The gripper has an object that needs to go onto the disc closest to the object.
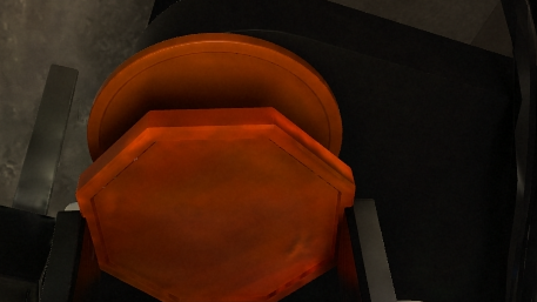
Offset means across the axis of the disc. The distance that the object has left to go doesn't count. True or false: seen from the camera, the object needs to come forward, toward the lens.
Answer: True

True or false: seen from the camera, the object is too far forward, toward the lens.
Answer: False

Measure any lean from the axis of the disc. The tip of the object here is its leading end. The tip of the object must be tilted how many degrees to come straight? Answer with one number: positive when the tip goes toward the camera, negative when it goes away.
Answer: +3°

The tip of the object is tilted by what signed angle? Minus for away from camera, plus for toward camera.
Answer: -3°

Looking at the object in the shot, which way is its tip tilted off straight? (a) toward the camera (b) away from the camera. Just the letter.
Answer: b
